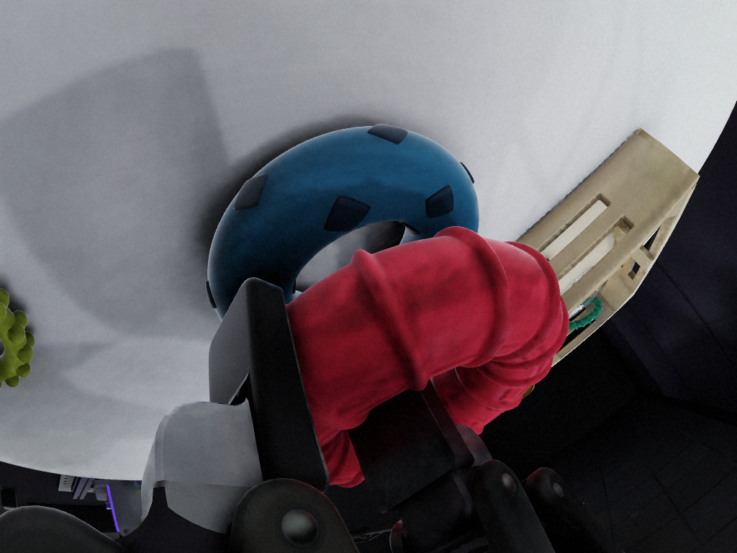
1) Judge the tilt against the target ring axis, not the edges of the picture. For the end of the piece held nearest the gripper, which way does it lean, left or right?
left

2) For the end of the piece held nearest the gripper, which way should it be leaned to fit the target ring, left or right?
right

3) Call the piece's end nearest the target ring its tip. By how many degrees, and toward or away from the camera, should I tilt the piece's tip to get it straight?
9 degrees, toward the camera.

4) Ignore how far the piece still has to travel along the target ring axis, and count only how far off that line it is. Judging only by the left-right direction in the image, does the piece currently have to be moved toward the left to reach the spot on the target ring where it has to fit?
No

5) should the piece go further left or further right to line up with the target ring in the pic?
further right
